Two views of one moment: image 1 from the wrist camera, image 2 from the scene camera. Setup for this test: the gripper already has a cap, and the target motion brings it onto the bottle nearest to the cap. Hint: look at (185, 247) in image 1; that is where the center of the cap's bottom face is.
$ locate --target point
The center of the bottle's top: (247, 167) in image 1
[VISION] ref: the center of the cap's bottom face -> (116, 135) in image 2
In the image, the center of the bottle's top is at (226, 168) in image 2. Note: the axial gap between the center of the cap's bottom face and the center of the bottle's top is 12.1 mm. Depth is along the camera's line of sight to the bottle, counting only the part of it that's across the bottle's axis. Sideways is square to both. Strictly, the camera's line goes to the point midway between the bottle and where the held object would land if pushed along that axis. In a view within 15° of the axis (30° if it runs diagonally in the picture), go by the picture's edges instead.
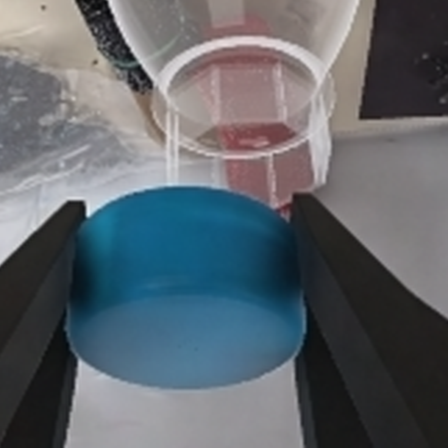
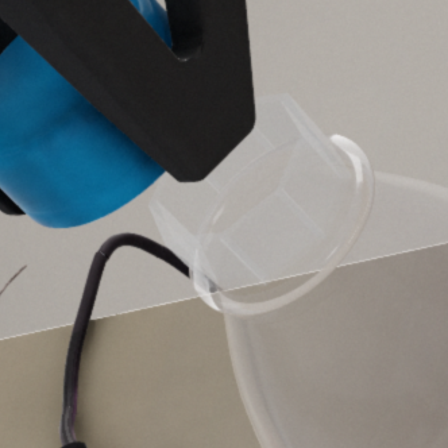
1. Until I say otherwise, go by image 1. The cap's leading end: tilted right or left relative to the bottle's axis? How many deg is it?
0 degrees
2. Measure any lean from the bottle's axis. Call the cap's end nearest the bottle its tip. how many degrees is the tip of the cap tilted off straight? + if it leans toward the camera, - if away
-2°
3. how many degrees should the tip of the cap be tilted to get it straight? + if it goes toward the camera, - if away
+2°
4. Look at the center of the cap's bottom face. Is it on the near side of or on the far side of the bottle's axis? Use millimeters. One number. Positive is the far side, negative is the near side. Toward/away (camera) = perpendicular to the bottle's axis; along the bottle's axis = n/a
2.2
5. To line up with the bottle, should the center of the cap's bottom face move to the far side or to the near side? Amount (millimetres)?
2.2 mm to the near side
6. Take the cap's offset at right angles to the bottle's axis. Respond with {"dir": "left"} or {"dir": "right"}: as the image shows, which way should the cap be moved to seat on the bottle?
{"dir": "right"}
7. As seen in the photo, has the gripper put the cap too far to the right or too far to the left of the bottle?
It has put it too far to the left.
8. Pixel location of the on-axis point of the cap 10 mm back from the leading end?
(185, 315)
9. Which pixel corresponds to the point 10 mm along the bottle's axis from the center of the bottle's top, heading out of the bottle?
(251, 225)
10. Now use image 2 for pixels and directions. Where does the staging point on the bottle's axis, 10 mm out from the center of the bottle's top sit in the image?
(183, 123)
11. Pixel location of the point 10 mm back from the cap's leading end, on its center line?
(71, 87)
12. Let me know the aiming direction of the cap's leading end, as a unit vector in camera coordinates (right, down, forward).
[0.58, 0.59, 0.55]
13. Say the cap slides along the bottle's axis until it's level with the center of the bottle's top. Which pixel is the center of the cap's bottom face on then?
(169, 187)
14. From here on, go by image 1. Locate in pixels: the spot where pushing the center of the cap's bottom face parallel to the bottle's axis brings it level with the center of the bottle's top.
(185, 176)
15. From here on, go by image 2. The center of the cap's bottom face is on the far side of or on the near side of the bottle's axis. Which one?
Far side
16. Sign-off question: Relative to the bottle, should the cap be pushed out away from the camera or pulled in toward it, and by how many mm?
In toward the camera, 6.7 mm
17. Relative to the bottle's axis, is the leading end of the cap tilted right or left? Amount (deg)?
1 degree left
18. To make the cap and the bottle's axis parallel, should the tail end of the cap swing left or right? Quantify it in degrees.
1 degree left
